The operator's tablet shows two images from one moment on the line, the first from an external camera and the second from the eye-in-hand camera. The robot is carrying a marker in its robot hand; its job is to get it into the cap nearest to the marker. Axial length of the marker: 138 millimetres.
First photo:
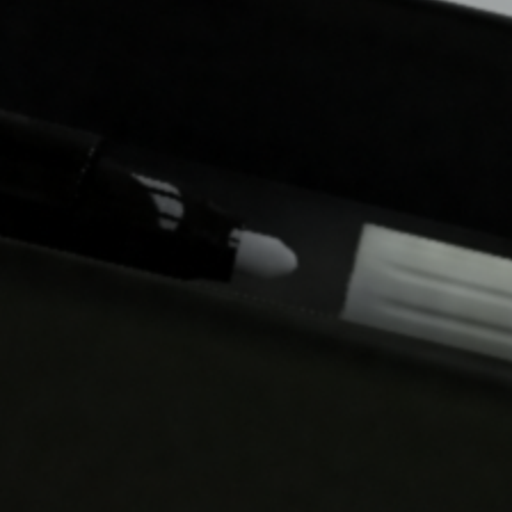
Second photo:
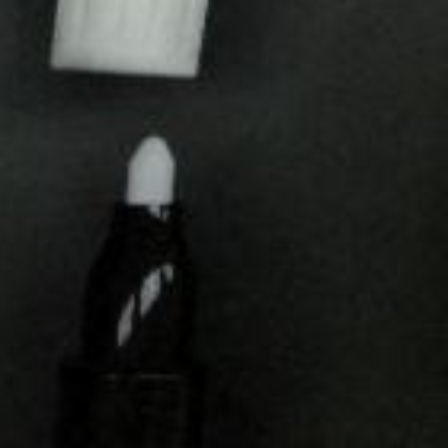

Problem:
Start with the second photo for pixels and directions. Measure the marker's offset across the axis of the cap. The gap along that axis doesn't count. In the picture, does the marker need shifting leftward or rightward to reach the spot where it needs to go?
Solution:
It needs shifting leftward.

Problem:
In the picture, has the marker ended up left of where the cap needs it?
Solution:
No

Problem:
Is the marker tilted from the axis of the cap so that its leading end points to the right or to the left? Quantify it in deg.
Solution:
Left, 4°

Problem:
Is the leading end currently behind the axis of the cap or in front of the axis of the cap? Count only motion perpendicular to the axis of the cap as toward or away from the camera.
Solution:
In front

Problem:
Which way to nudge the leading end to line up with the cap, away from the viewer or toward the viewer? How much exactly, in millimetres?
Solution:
Away, 2.0 mm

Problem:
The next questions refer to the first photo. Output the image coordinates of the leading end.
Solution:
(297, 265)

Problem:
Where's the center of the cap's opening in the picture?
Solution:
(346, 287)

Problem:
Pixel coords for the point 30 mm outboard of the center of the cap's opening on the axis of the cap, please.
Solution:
(63, 217)

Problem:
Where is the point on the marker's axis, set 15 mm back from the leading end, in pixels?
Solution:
(149, 228)

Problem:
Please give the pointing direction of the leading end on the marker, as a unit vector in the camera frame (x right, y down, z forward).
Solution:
[0.97, 0.25, 0.04]

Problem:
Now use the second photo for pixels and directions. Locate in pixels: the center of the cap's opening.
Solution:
(122, 72)

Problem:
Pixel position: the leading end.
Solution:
(154, 135)

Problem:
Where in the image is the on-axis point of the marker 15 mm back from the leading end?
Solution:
(140, 298)

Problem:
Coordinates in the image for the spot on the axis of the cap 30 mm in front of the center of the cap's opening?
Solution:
(78, 387)

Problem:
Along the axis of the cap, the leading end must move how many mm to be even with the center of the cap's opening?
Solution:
5.2 mm

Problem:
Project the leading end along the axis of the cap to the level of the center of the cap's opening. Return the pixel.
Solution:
(163, 76)

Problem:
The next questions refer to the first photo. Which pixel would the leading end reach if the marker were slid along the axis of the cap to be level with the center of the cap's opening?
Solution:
(349, 278)

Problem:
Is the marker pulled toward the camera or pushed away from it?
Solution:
pulled

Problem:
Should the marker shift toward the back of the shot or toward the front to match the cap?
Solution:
Toward the back

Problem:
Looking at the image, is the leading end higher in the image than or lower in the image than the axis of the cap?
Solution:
Higher
